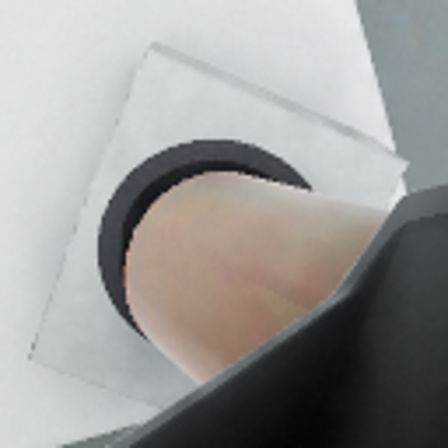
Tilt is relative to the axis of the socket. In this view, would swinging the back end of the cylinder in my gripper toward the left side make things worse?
No
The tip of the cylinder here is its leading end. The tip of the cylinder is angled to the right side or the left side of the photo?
It is angled to the left side.
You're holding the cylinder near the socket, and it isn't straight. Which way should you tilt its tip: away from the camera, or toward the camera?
toward
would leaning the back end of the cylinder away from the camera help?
yes
